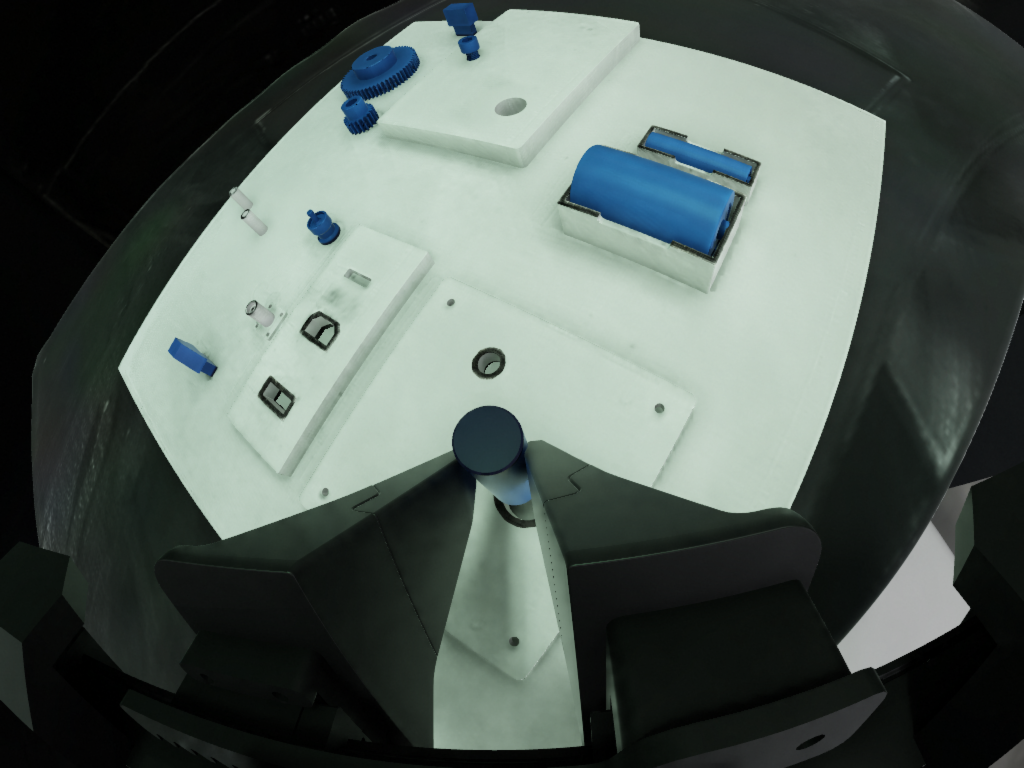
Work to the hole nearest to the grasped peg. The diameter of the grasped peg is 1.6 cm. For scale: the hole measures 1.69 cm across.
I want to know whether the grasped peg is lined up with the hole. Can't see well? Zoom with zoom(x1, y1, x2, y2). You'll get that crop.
zoom(410, 410, 590, 590)
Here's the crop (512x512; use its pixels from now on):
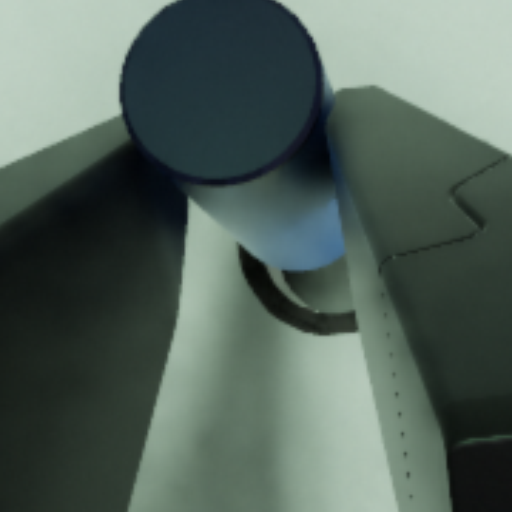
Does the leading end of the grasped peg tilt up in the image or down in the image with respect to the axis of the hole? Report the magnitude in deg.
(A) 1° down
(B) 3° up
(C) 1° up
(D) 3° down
D
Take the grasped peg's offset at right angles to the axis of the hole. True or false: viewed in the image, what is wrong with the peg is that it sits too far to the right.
False
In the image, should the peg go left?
No
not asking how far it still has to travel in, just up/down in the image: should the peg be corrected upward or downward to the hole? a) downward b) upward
a
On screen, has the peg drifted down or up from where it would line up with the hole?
Up
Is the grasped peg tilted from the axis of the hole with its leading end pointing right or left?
Left
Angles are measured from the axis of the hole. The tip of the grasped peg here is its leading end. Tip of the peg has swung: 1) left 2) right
1
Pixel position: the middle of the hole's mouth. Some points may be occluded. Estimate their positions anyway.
(333, 239)
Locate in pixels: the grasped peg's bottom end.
(299, 202)
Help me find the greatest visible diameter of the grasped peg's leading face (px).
141 px
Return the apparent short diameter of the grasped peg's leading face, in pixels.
136 px
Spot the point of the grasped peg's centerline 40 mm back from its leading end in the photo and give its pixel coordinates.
(239, 113)
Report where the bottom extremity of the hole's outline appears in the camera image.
(333, 314)
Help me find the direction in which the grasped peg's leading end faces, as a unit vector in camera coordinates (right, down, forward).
[0.13, 0.39, 0.91]
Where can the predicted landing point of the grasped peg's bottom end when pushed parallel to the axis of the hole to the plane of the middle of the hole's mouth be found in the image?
(307, 206)
